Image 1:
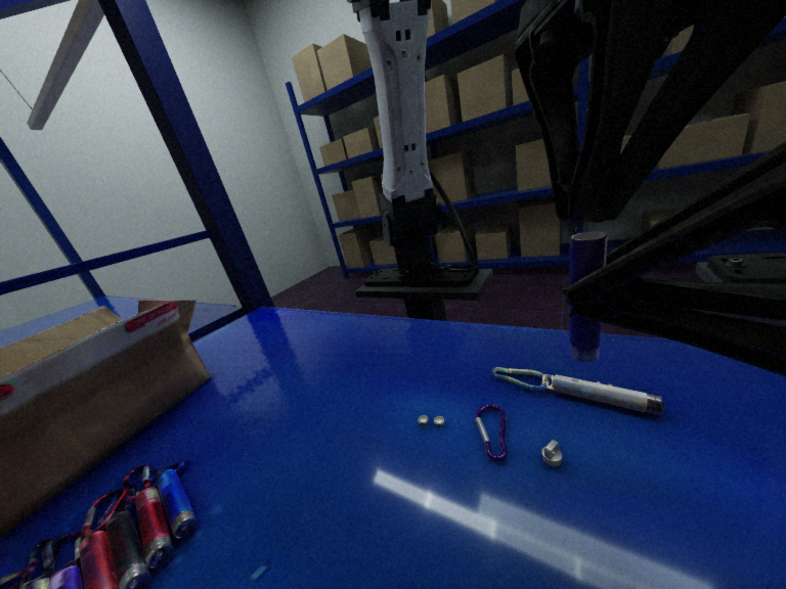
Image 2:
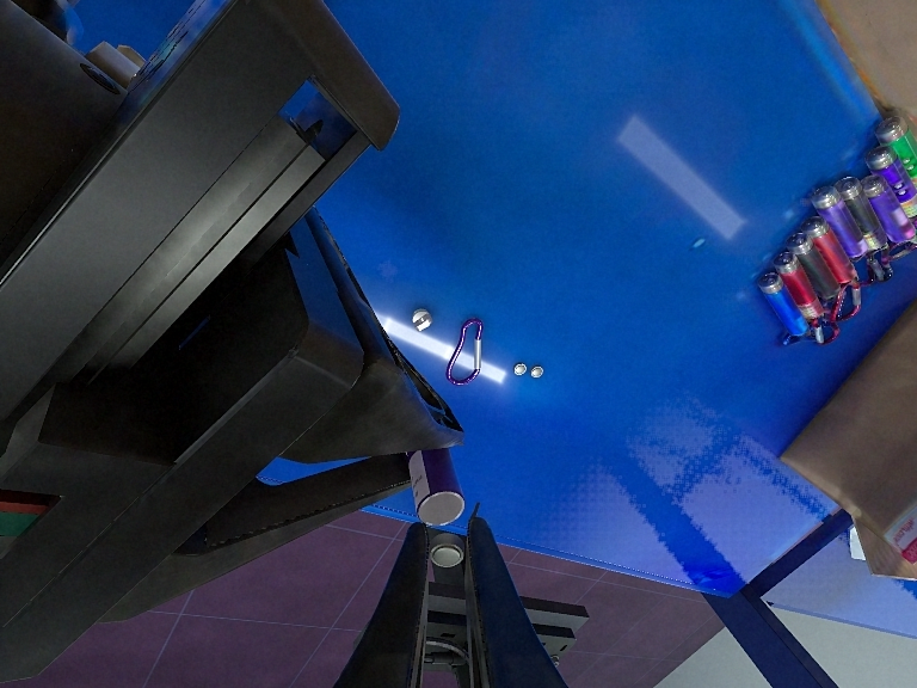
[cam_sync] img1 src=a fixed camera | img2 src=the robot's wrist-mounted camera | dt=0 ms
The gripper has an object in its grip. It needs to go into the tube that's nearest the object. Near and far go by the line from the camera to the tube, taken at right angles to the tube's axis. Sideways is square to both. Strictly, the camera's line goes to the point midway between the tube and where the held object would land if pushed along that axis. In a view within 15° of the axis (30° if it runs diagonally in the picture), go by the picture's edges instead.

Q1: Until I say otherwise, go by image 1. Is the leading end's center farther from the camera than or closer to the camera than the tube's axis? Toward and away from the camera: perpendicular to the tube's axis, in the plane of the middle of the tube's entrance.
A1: farther
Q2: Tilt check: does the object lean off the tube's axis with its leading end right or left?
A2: left
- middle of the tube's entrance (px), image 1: [588, 236]
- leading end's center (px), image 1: [578, 220]
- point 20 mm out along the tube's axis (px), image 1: [590, 186]
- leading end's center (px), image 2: [446, 544]
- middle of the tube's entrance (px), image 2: [441, 508]
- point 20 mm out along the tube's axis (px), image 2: [458, 584]
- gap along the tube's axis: 6 mm
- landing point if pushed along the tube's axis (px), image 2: [442, 525]
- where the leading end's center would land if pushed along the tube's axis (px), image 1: [578, 233]
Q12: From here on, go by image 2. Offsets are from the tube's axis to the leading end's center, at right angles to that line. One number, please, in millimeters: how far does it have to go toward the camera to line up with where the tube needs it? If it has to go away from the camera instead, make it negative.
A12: +6 mm
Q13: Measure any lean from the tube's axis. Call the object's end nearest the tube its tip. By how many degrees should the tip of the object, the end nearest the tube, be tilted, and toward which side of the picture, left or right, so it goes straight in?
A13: 11° to the left
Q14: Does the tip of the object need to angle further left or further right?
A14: Further left
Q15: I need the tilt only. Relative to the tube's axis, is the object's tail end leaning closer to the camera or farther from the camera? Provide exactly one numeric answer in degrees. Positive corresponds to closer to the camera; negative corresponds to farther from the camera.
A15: 6
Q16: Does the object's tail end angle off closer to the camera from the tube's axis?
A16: yes
